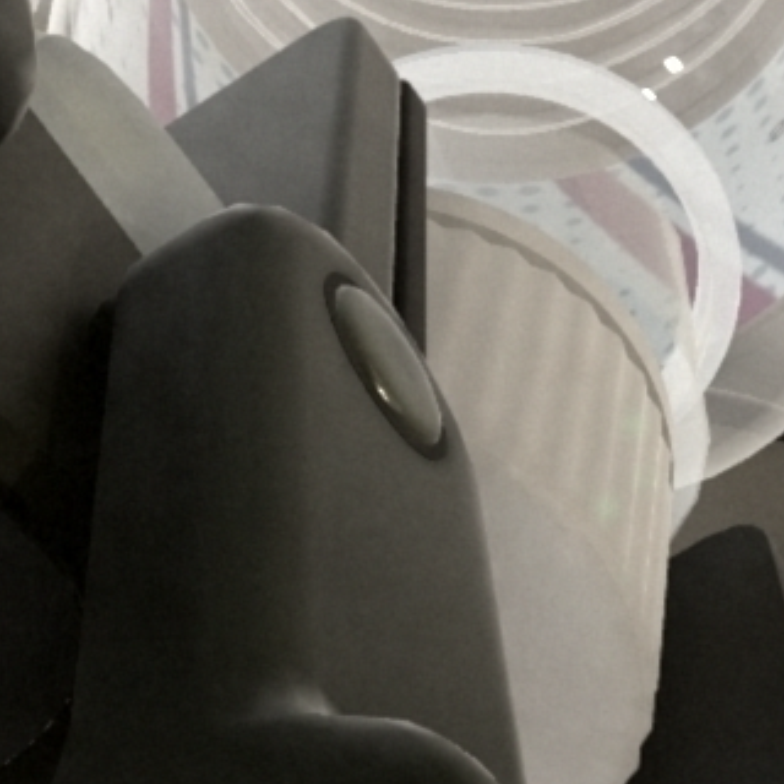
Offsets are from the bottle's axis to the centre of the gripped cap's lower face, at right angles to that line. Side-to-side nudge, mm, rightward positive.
5 mm
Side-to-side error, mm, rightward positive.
-5 mm
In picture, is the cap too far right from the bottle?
No
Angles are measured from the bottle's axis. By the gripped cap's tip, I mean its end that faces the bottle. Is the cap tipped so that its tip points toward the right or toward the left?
Its tip points toward the right.
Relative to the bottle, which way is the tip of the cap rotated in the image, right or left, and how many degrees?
Right, 6 degrees
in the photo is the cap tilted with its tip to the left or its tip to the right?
right
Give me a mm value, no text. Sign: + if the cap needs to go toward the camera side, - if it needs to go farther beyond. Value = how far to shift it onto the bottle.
-2
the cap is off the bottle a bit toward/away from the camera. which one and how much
toward, 2 mm
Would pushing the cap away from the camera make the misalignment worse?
No
